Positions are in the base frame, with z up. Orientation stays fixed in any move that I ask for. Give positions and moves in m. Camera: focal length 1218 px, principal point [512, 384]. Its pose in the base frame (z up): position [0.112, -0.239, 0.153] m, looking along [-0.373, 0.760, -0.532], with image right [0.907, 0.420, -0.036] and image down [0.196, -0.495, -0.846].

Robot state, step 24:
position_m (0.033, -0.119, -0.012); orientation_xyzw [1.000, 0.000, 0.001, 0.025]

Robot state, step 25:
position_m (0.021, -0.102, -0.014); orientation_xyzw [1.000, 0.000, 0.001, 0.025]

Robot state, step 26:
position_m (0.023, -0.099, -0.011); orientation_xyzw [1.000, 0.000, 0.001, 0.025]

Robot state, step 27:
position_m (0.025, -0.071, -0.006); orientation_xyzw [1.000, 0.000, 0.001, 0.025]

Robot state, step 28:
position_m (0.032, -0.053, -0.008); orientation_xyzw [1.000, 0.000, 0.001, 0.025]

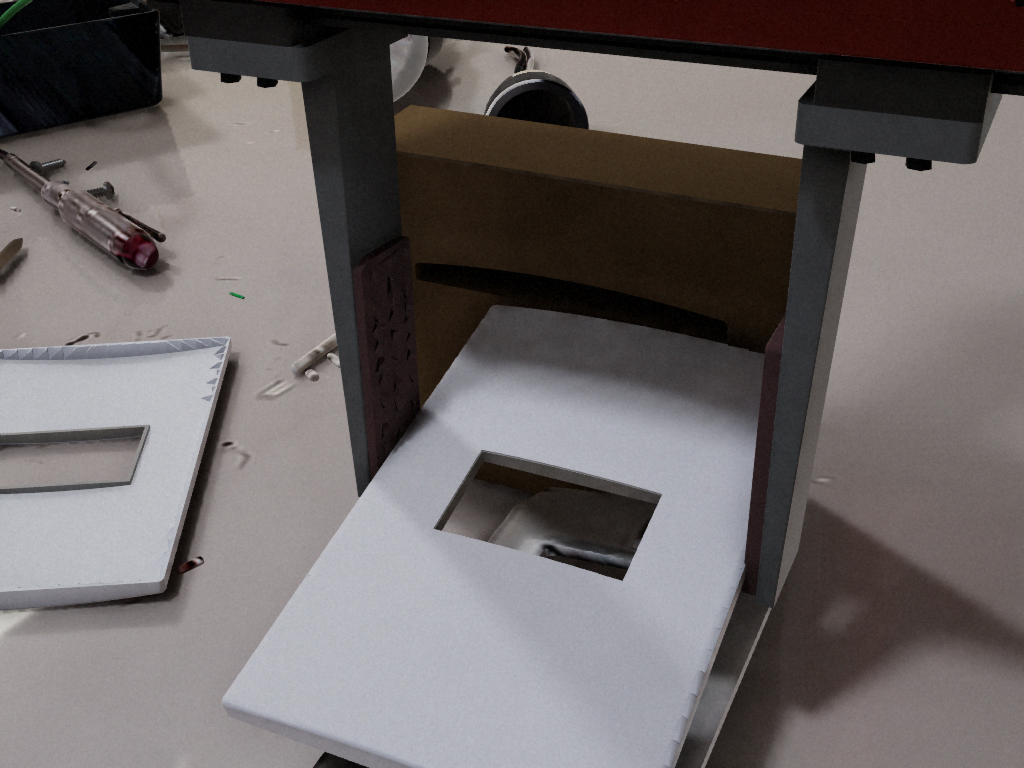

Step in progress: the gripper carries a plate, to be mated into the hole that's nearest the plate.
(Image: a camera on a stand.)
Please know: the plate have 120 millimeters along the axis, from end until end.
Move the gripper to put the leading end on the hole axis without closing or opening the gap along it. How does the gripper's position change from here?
(-0.023, 0.000, 0.005)
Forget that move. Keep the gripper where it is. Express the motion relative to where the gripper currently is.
(0.000, 0.000, 0.000)
